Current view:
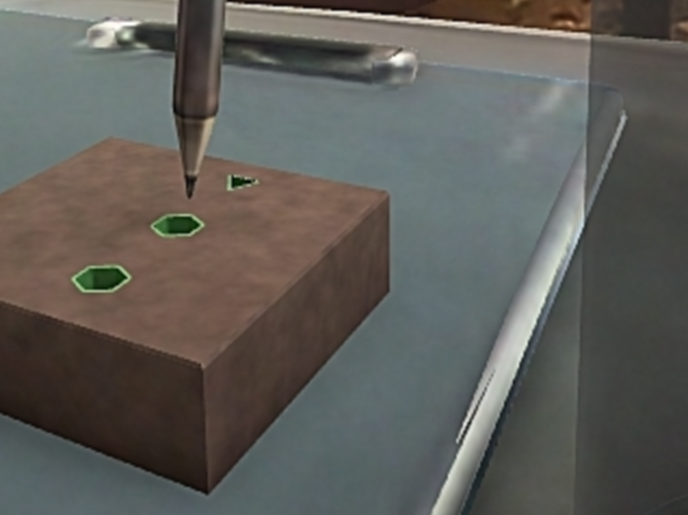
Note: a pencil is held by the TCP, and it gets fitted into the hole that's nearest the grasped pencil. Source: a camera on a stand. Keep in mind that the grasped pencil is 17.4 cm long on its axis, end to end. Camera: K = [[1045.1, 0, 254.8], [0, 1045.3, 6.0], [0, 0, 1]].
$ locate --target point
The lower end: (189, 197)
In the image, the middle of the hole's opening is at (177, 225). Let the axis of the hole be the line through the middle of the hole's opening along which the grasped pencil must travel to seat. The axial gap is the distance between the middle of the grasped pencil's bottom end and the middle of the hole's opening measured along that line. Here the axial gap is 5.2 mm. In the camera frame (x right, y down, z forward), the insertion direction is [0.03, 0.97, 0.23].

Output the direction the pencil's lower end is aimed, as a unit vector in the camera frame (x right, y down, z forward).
[-0.07, 0.99, 0.14]
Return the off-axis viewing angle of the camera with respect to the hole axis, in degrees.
65
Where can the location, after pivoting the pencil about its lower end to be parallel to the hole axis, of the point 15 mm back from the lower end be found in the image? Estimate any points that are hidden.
(185, 108)
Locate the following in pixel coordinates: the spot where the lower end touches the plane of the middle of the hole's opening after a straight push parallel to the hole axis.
(190, 228)
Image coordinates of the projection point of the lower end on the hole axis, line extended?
(175, 195)
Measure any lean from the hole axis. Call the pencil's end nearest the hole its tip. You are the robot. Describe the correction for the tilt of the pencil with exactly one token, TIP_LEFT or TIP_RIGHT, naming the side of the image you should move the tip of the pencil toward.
TIP_RIGHT
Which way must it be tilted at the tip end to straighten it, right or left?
right
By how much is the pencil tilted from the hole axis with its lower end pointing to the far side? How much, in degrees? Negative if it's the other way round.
-5
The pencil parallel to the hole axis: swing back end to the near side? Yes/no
yes
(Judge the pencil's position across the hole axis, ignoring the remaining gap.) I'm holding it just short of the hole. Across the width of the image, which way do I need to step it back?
To the left.
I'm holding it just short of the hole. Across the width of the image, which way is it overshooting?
To the right.
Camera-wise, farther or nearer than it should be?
Nearer
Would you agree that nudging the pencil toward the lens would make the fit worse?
Yes
